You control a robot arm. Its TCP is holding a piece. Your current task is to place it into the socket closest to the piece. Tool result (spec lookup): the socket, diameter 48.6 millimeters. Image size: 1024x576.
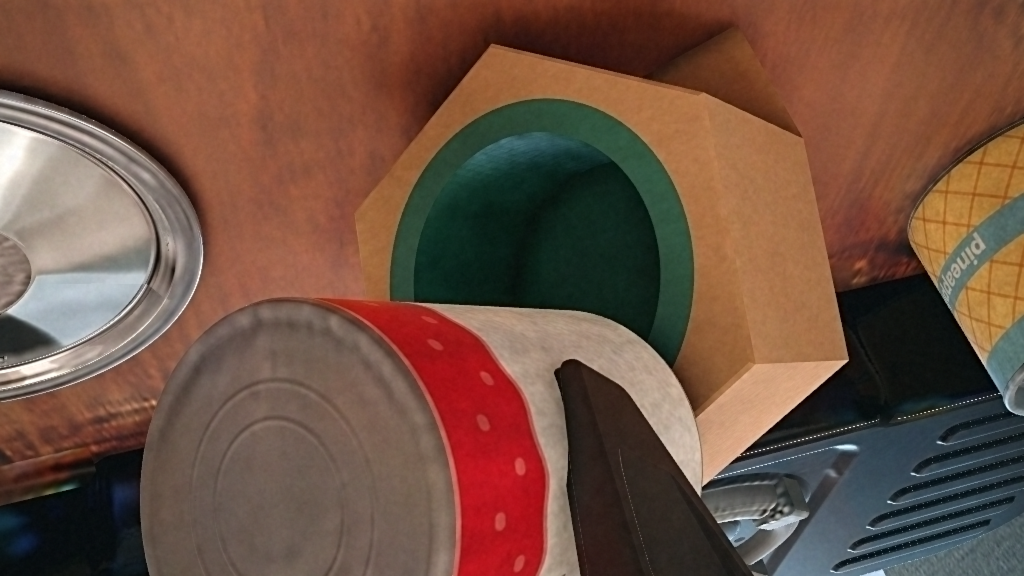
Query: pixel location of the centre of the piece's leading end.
[568, 458]

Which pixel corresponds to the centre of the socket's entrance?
[527, 278]

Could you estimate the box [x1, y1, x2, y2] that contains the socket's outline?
[414, 132, 659, 425]

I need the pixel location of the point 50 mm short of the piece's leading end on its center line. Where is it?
[346, 498]

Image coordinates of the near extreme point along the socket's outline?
[660, 267]

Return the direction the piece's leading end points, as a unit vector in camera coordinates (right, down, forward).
[0.55, 0.04, 0.83]

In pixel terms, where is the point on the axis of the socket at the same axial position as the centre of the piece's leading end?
[505, 276]

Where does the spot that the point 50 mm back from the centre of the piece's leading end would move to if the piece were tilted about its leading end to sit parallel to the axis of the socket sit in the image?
[341, 496]

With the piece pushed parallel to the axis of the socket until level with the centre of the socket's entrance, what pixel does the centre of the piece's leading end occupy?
[589, 454]

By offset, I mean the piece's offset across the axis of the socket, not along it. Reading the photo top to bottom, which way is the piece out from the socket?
Toward the bottom

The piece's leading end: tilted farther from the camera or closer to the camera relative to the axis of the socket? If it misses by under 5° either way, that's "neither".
neither

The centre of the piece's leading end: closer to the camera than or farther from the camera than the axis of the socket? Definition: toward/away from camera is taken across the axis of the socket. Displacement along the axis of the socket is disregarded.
closer

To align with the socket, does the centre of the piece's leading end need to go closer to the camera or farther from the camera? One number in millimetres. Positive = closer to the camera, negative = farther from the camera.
-11

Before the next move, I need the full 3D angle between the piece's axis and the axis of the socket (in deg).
1°

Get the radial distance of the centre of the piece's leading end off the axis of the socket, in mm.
31 mm
